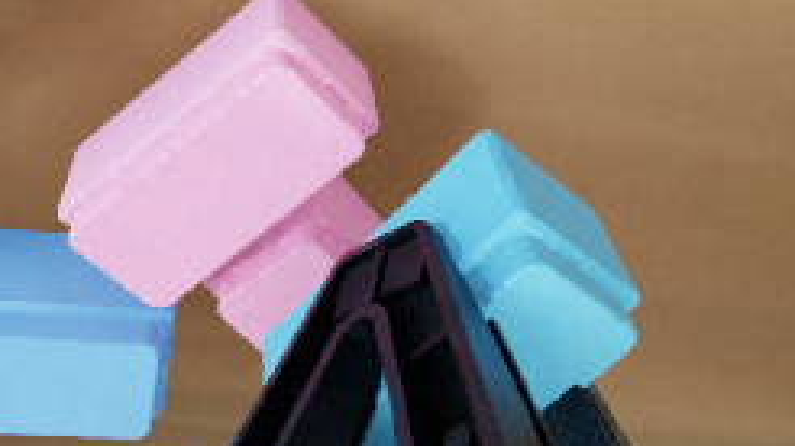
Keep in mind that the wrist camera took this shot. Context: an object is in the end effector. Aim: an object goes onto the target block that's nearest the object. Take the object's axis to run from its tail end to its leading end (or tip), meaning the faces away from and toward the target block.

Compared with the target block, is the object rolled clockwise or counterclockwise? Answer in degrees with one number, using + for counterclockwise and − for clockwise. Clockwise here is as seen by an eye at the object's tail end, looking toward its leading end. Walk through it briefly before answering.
Across its leading end, its midline runs from (318, 375) to (542, 169)
Matched to the target block, that would run from (305, 366) to (554, 180)
So it's rolled about 7° counterclockwise
So: 7

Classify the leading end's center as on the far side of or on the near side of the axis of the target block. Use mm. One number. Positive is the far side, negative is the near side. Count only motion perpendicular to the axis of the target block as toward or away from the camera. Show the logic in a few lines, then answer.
Leading end at (426, 276), target block at (217, 194)
Gap along the axis ≈ 9.5 mm
Pushed straight on, it lands at (414, 227)
Its miss has a component of 56.2 px to the far side
Scale that way ≈ 6.33 px/mm
Offset = 56.2 / 6.33 = 8.9 mm
So: 8.9

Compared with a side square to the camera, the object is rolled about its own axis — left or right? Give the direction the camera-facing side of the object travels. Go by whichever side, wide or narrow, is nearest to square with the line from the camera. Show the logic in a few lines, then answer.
Across its leading end, its midline runs from (318, 375) to (542, 169)
Square to the camera, that would run from (269, 319) to (581, 233)
So it's rolled about 34° left
So: left

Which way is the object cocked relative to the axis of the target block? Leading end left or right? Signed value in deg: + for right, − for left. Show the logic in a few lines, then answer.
Leading end at (426, 276)
10 mm back along its center line: (442, 336)
If it were straight, that would be at (441, 335)
The difference has a component of 1.4 px right
At about 8.72 px/mm, that's 1.4 / 8.72 = 0.2 mm
Its tail end leans asin(0.2 / 10) = 1° that way, so its leading end points left
So: -1
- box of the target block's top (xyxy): [58, 58, 374, 316]
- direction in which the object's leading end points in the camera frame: [-0.14, -0.41, 0.90]
